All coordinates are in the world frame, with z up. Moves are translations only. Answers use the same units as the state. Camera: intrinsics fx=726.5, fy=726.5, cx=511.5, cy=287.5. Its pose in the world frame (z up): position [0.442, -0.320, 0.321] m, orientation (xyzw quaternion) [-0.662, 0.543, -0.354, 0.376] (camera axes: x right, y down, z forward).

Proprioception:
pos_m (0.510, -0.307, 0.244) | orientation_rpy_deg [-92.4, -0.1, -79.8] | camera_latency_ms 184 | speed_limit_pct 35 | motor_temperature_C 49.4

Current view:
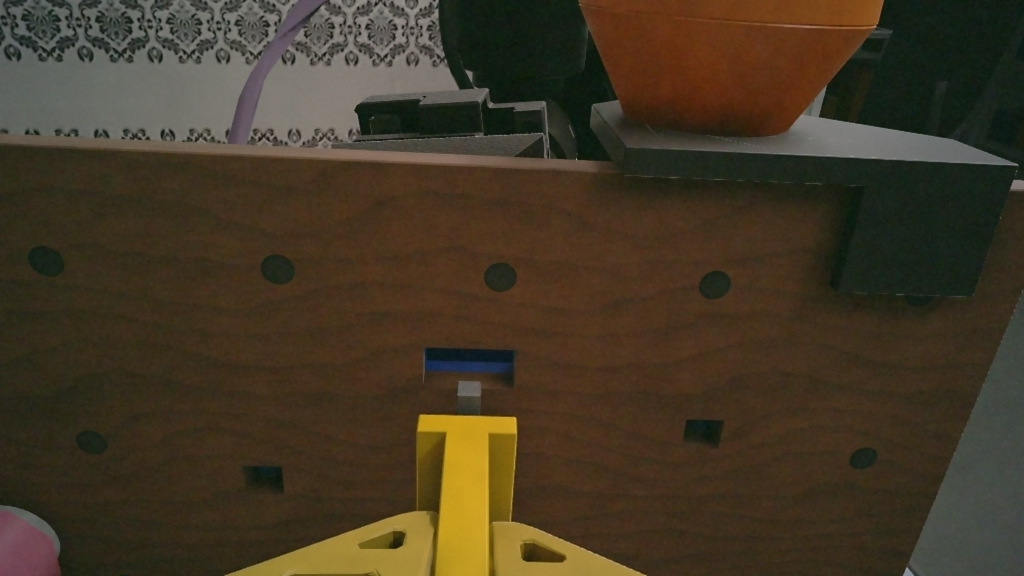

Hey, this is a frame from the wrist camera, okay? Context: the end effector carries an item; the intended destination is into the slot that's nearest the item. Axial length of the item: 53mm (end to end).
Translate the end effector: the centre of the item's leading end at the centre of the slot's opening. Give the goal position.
(0.529, -0.303, 0.241)
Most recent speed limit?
35%
